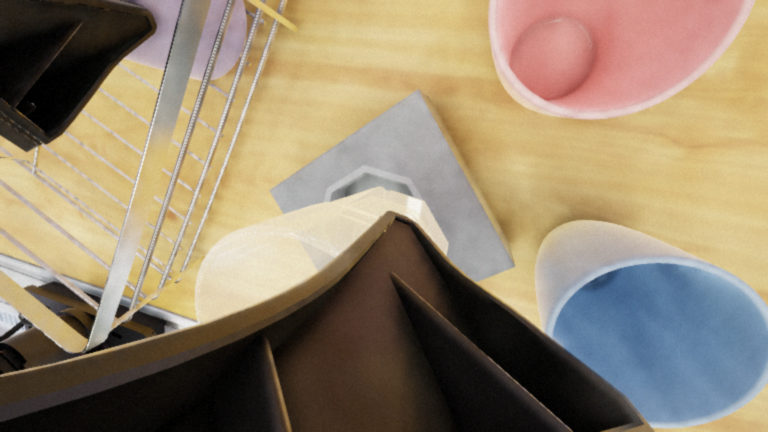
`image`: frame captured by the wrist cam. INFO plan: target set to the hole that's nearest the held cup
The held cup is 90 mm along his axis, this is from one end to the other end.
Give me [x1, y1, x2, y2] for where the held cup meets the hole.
[230, 100, 560, 430]
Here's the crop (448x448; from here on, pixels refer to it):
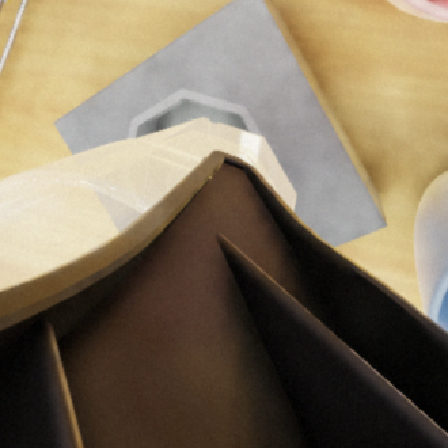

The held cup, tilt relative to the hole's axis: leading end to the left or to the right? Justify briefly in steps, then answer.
Leading end at (216, 195)
10 mm back along its center line: (207, 205)
If it were straight, that would be at (209, 203)
The difference has a component of 2.0 px to the left
At about 2.43 px/mm, that's 2.0 / 2.43 = 0.8 mm
Its tail end leans asin(0.8 / 10) = 5° that way, so its leading end points to the right
Answer: Right

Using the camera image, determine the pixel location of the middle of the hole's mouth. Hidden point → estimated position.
(195, 172)

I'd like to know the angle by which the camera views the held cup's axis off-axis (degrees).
30 degrees

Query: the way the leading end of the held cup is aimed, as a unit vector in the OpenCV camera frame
[0.35, -0.30, 0.89]

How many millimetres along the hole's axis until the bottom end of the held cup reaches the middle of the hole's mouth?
33.7 mm

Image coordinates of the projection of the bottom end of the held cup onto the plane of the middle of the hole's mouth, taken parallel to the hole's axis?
(234, 173)

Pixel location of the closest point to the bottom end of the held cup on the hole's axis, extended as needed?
(171, 193)
